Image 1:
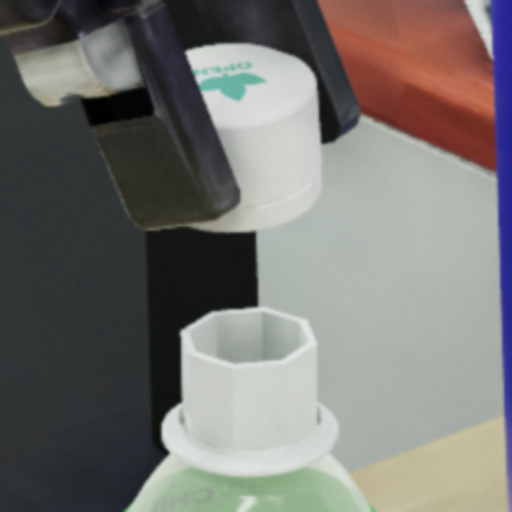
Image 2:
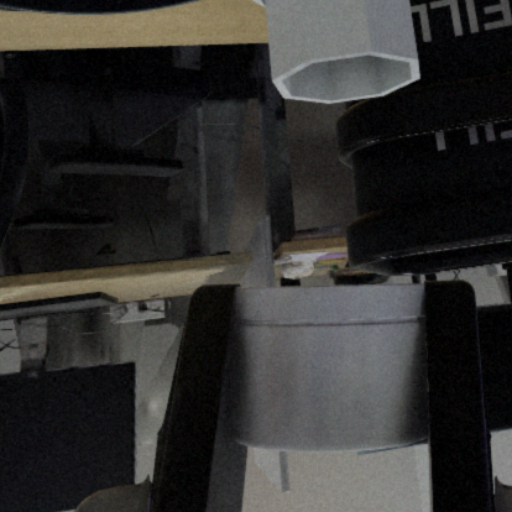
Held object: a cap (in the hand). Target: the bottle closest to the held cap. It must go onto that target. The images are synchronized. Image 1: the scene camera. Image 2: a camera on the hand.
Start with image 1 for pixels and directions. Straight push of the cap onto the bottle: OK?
Not yet. Swing the cap's rear end 7° further from the camera, pivoting on its leading end. Shift the cap 2.0 mm to the right and 5.7 mm further from the camera. Then guide it straight on.
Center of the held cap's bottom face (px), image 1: (235, 188)
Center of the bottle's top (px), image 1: (248, 337)
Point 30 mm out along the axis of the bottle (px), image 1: (246, 182)
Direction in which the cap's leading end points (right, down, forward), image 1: [0.04, 0.83, 0.56]
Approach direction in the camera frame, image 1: [0.02, 0.89, 0.46]
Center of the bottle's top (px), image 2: (348, 79)
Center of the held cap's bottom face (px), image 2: (334, 284)
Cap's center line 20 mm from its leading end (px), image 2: (334, 428)
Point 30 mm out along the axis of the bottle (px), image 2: (370, 269)
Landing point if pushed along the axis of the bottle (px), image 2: (314, 88)
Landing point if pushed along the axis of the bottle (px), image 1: (237, 351)

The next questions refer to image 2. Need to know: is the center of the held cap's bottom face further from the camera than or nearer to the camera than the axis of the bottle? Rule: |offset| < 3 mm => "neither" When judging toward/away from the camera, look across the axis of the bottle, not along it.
neither

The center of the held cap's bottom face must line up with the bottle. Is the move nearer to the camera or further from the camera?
Nearer
